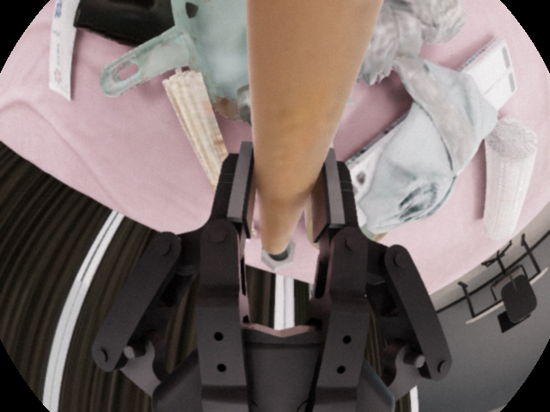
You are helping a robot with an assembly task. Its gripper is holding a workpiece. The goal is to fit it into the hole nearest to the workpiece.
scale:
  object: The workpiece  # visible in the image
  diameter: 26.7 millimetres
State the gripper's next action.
Swing the workpiece's rear end 3° toward the top of the picture, pivoting on its leading end. Shift the workpiece 6.8 mm to the right. Then slide it straight in.
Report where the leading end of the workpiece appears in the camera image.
[274, 242]
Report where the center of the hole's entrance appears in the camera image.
[278, 249]
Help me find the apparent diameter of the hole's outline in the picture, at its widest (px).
23 px
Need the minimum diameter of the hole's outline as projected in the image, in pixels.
22 px
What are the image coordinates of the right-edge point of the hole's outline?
[290, 249]
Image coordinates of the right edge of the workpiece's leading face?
[287, 242]
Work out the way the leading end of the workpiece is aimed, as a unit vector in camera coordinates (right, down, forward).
[-0.04, 0.39, 0.92]
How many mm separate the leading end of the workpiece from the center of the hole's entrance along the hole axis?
Hard to tell from nearly end-on: probably 11 to 37 mm. A side view would help.
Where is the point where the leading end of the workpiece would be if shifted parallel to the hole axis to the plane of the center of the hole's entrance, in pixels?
[273, 249]
